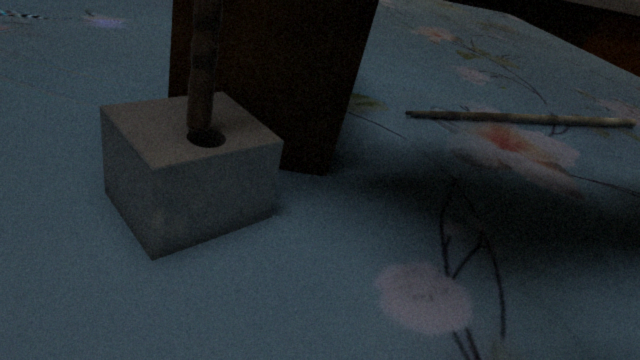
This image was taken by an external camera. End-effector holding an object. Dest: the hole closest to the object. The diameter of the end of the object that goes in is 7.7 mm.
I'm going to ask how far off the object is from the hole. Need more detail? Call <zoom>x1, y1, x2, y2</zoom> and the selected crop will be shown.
<zoom>140, 60, 260, 180</zoom>
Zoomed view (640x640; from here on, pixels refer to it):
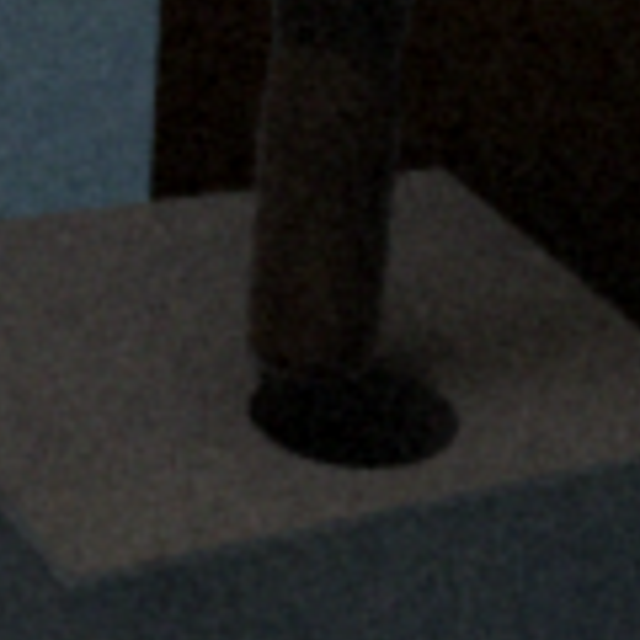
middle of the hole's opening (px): (355, 415)
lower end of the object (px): (311, 356)
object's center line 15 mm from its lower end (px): (330, 123)
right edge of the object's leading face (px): (378, 363)
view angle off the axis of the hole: 60°
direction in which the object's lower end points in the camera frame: [-0.22, 0.81, 0.54]
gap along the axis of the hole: 2.4 mm
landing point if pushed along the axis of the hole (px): (308, 391)
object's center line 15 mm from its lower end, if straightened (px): (328, 122)

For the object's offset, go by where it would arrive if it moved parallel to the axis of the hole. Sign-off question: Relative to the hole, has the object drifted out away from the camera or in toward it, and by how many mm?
Out away from the camera, 2.3 mm

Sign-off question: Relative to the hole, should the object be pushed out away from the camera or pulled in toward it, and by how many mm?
In toward the camera, 2.3 mm

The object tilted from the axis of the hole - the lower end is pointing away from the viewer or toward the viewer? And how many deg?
0°
